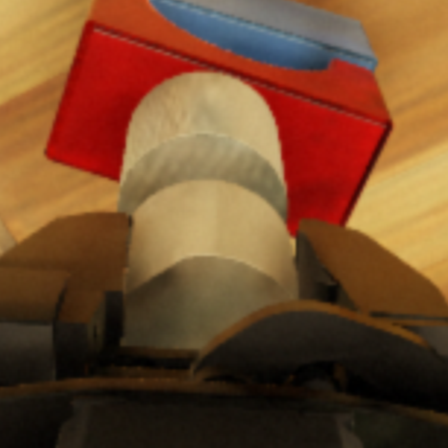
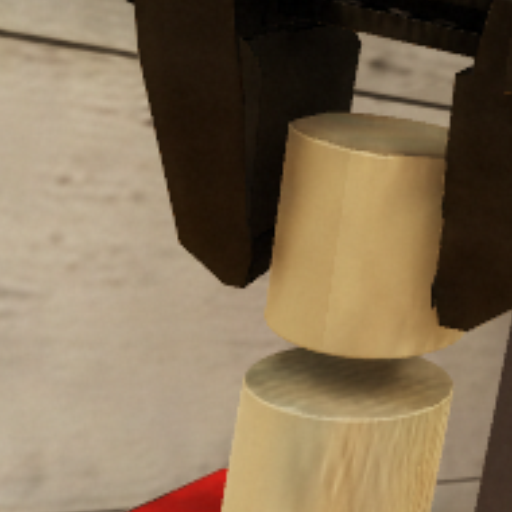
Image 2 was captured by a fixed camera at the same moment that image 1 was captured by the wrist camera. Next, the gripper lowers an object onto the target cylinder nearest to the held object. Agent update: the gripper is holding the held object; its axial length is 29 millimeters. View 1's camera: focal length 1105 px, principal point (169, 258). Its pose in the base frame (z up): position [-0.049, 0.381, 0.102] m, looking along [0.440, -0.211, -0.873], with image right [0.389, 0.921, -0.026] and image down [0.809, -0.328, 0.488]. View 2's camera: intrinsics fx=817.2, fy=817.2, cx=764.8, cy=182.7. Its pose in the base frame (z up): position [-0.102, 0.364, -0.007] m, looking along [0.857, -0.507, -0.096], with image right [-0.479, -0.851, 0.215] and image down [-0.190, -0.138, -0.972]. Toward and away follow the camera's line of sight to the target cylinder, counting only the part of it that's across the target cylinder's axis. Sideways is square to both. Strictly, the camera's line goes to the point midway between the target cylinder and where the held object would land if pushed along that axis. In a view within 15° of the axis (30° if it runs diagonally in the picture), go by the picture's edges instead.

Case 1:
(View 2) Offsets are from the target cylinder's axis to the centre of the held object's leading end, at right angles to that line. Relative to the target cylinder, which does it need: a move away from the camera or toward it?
toward
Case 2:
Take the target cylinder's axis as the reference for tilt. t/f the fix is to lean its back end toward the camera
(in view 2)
false
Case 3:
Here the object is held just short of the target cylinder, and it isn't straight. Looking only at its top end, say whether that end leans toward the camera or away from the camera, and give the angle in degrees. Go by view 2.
Toward the camera, 5°
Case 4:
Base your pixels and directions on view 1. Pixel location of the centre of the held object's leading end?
(205, 260)
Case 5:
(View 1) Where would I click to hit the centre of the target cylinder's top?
(202, 212)
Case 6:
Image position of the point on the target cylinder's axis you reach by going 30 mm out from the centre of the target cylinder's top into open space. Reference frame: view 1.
(202, 308)
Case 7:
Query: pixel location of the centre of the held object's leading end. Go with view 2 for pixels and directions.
(371, 319)
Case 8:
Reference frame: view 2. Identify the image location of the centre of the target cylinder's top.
(354, 376)
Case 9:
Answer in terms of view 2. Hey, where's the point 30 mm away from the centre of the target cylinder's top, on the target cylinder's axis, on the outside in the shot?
(389, 181)
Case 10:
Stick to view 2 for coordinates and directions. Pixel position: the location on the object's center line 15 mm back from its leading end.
(385, 227)
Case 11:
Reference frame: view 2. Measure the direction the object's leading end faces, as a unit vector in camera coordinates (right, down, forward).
[-0.23, 0.96, 0.18]
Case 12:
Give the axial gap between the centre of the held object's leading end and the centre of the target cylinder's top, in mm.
7.3
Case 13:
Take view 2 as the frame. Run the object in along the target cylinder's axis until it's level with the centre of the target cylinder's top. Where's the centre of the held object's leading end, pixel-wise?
(363, 364)
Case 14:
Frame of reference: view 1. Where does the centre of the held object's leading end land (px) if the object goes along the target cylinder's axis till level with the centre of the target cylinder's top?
(205, 239)
